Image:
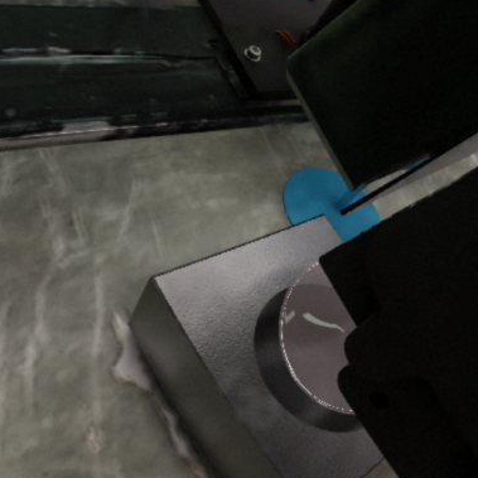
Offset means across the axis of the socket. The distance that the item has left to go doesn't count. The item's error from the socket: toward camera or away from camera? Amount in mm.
Away from camera, 4.9 mm.

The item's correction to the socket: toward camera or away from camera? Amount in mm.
Toward camera, 4.9 mm.

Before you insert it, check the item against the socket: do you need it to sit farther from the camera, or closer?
Closer

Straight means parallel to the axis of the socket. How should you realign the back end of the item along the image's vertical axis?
Tilt it up

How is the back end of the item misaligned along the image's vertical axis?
Tilted down

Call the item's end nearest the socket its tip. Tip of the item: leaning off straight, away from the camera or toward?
Away

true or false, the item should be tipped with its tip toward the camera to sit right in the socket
true
